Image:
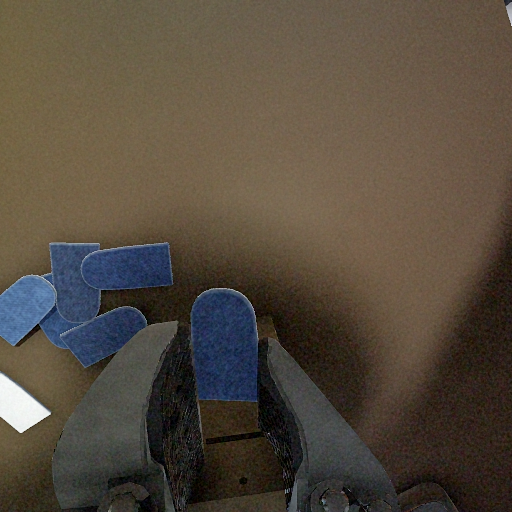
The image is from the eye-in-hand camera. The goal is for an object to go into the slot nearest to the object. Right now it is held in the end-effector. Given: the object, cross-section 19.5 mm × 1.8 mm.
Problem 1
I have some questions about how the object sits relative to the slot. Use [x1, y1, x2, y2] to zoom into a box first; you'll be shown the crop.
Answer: [130, 200, 400, 470]
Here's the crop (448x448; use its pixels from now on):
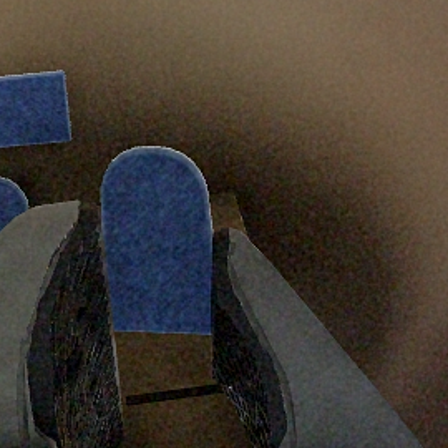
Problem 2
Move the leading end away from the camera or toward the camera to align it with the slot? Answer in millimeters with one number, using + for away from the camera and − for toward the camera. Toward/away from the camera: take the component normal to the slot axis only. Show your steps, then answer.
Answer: Leading end at [164, 330], slot at [178, 394]
Gap along the axis ≈ 17.4 mm
Pushed straight in, it lands at [171, 403]
Its miss has a component of 9.1 px toward the camera
Scale that way ≈ 3.96 px/mm
Offset = 9.1 / 3.96 = 2.3 mm
Answer: +2.3
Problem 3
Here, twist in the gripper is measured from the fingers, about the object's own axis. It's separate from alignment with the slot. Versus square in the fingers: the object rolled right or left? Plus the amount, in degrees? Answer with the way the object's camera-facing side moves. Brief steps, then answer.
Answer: Across its leading end, its midline runs from [111, 328] to [218, 332]
Square in the fingers, that would run from [110, 335] to [218, 325]
So it's rolled about 11° left
Answer: 11 deg left
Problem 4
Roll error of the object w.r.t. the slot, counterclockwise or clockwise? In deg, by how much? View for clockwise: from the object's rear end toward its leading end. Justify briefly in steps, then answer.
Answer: Across its leading end, its midline runs from [111, 328] to [218, 332]
Matched to the slot, that would run from [110, 336] to [218, 323]
So it's rolled about 13° clockwise
Answer: 13 deg clockwise
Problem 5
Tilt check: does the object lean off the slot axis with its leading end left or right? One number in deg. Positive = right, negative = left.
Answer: 0
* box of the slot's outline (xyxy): [125, 382, 231, 406]
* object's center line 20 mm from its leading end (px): [157, 236]
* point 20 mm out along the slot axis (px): [171, 309]
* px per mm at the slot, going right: 5.2
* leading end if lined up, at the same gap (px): [172, 321]
